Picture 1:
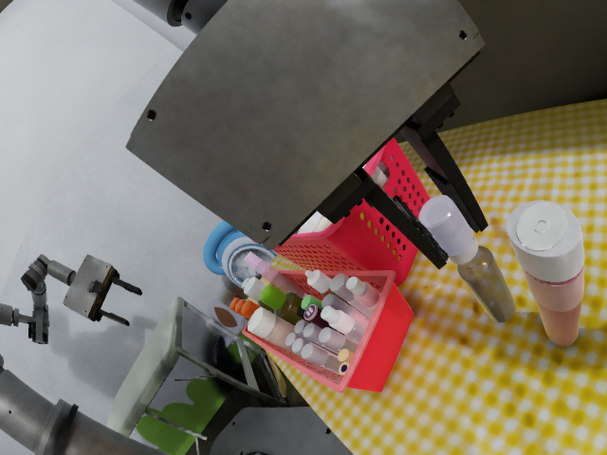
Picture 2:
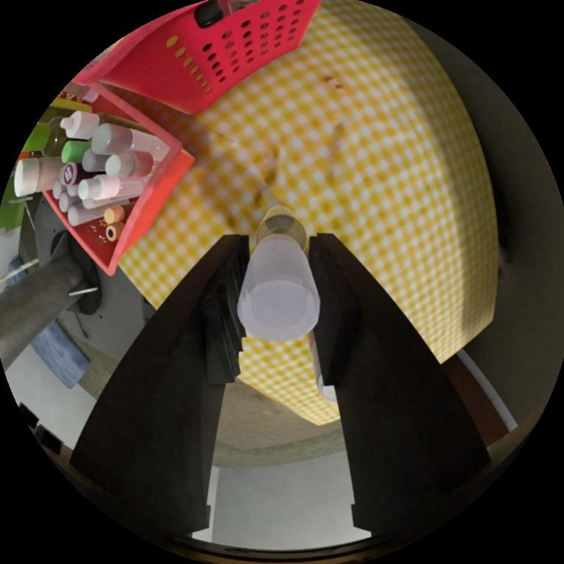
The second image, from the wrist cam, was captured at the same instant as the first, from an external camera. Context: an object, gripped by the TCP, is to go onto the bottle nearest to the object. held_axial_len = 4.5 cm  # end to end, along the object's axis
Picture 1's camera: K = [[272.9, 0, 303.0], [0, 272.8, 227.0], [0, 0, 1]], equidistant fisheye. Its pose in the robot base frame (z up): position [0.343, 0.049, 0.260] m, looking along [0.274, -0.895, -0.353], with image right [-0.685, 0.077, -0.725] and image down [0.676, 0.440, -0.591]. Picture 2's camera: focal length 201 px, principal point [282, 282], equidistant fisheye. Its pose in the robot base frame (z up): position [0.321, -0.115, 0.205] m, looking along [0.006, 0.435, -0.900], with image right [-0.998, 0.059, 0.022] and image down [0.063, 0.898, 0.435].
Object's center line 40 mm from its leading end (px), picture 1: [438, 214]
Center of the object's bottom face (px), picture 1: [463, 249]
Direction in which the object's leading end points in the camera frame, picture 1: [0.72, 0.57, 0.39]

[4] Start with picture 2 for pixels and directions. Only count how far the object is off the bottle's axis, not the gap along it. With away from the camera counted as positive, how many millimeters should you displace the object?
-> -2.5 mm
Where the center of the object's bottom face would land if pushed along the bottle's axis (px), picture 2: [278, 248]
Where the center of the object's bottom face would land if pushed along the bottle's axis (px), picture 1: [470, 261]
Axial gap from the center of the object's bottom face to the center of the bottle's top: 1.53 cm

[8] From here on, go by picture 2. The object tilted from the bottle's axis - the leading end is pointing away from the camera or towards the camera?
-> Towards
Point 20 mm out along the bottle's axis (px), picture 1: [461, 242]
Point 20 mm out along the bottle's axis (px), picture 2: [282, 255]
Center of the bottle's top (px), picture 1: [471, 257]

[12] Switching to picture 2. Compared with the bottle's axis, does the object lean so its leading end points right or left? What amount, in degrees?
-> 0°

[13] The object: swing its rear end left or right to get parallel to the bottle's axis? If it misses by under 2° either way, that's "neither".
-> neither
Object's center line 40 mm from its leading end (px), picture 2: [279, 304]
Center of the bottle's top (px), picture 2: [281, 243]
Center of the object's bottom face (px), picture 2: [278, 257]

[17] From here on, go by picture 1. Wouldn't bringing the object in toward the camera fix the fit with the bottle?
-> No

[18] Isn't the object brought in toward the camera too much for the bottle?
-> Yes
